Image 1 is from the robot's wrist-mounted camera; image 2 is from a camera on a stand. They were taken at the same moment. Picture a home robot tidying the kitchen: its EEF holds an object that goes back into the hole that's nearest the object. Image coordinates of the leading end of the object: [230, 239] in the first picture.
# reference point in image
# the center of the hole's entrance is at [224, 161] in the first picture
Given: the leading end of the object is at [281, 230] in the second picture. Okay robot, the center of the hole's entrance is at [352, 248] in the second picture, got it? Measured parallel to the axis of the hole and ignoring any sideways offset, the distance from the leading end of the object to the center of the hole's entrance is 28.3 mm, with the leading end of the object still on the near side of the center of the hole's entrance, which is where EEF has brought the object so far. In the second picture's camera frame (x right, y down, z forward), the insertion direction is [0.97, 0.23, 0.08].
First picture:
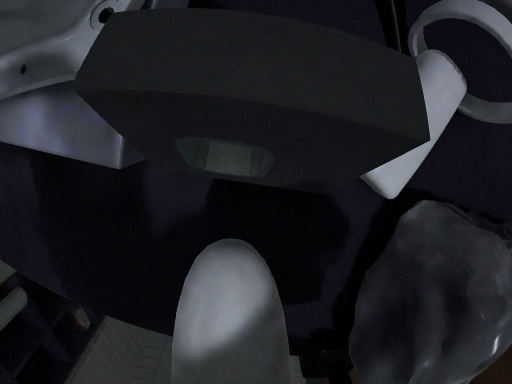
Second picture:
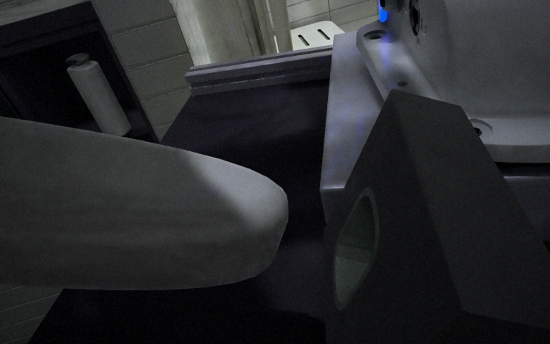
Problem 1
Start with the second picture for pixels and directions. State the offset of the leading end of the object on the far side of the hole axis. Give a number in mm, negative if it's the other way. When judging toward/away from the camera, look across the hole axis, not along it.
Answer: -10.8

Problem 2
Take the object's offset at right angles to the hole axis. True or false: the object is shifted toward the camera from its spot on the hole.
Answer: True

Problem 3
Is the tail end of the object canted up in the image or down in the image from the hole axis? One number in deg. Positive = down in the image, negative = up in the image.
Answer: 6

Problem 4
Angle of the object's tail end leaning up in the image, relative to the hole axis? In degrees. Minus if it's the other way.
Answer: -6

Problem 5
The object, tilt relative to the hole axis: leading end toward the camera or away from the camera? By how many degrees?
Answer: Away, 4°

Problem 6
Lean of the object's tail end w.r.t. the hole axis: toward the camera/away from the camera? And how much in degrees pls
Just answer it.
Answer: Toward, 4°

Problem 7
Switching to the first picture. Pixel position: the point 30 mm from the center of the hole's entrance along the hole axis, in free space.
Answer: [212, 240]

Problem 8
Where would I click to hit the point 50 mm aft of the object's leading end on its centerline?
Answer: [231, 372]

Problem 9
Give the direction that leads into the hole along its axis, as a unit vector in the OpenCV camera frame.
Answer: [0.13, -0.98, 0.18]

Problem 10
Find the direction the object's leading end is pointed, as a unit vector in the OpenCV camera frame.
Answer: [0.01, -0.99, 0.16]

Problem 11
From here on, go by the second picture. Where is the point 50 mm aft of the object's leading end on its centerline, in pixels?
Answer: [123, 212]

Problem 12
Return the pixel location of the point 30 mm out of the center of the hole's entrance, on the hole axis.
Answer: [272, 231]

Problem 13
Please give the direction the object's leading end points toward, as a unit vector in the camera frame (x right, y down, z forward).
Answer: [0.98, 0.14, 0.17]

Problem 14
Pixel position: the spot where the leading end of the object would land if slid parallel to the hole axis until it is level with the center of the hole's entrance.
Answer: [363, 248]

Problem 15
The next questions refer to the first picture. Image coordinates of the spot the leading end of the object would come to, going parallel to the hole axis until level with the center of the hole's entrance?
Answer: [243, 156]
